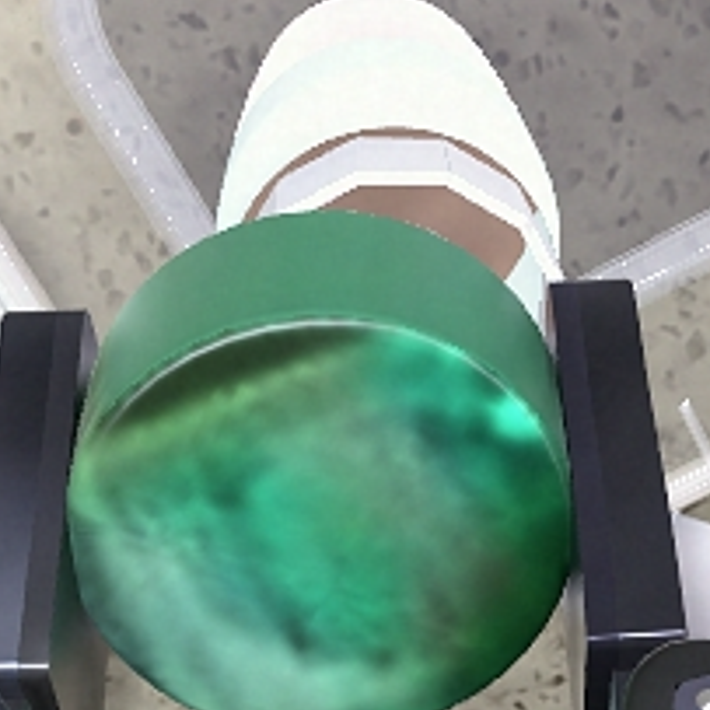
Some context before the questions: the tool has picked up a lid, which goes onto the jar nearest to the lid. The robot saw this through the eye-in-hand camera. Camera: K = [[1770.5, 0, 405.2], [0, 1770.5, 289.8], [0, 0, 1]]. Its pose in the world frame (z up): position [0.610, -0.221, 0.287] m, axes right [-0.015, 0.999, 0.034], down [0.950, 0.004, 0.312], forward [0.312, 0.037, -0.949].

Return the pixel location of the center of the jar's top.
(399, 336)

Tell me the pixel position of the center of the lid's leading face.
(325, 424)

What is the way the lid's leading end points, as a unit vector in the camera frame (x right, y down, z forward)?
[-0.02, -0.48, 0.88]

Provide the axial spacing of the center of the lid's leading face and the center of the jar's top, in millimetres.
28.9 mm

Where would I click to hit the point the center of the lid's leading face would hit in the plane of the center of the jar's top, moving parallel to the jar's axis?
(327, 316)

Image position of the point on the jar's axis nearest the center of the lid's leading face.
(409, 447)

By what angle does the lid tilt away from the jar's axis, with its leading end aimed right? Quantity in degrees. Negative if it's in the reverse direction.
+1

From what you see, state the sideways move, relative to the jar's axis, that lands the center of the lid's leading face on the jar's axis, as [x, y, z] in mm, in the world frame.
[2.2, 7.4, 0.0]

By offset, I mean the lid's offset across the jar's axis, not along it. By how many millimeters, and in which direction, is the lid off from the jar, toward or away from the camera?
2.5 mm toward the camera

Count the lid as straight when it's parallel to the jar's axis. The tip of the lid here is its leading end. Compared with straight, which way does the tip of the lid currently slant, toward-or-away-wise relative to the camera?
Toward the camera

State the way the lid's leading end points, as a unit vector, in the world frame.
[-0.18, 0.01, -0.98]

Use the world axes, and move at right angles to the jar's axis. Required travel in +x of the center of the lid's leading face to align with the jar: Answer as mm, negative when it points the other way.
+2.2

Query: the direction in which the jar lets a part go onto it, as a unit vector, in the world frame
[0.00, 0.00, -1.00]
